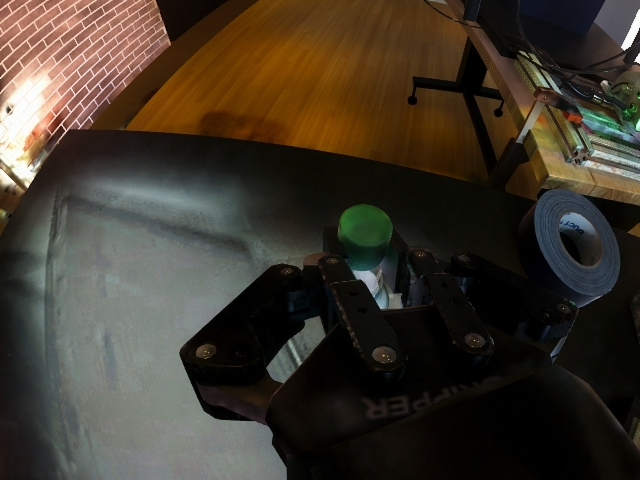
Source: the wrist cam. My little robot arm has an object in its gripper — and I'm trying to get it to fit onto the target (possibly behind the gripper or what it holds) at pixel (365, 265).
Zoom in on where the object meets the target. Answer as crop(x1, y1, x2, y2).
crop(300, 220, 400, 320)
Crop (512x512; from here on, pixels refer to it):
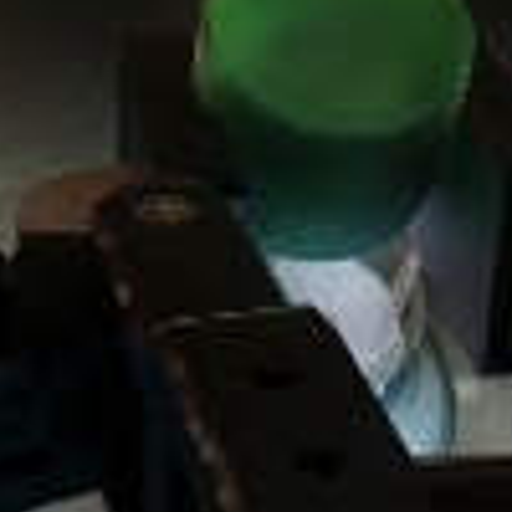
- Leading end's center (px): (309, 155)
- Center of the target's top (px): (335, 235)
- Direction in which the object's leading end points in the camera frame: [-0.02, 0.56, 0.83]
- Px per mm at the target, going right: 8.9
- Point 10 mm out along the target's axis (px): (343, 197)
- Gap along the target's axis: 19.3 mm
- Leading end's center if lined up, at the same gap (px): (351, 159)
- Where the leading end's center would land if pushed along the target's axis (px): (297, 231)
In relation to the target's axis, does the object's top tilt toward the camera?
No
